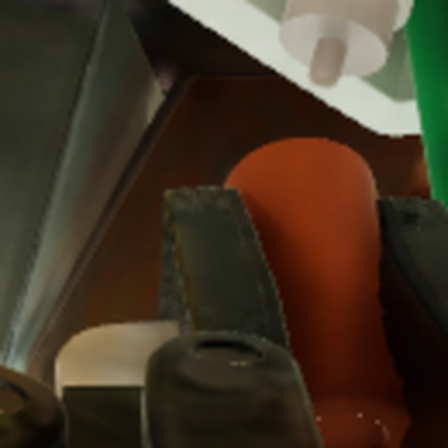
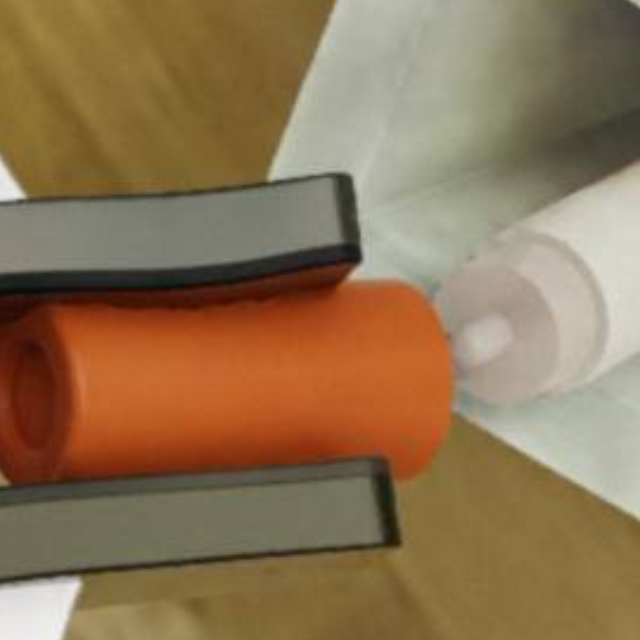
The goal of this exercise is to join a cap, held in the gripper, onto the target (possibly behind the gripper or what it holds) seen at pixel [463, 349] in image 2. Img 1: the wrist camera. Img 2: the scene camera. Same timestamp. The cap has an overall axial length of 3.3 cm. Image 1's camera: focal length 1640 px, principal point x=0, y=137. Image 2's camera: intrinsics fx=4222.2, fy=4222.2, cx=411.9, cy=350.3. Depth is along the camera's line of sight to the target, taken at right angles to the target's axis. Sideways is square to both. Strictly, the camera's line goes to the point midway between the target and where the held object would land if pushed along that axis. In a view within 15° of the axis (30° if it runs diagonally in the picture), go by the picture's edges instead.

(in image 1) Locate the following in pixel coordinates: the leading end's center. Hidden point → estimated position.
x=297, y=190

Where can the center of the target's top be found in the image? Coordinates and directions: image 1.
x=321, y=87

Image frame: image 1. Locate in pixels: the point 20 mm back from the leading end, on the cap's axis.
x=322, y=335

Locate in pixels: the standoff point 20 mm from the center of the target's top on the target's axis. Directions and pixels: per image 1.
x=282, y=258

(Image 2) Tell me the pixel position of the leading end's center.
x=395, y=380

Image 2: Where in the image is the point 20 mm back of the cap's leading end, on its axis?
x=175, y=389

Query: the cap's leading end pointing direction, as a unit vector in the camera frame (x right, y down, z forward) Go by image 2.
[0.82, -0.03, 0.57]

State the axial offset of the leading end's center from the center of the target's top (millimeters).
12

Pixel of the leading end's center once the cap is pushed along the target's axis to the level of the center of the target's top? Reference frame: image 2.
x=461, y=350

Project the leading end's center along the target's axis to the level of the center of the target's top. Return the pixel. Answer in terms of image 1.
x=321, y=86

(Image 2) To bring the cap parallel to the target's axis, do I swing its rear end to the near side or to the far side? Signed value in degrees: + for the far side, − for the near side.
-25.3

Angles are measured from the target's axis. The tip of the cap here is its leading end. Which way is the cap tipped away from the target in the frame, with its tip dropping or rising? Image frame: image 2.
dropping

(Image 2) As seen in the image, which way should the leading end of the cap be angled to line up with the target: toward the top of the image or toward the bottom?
top

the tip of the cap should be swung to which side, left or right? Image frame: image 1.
right
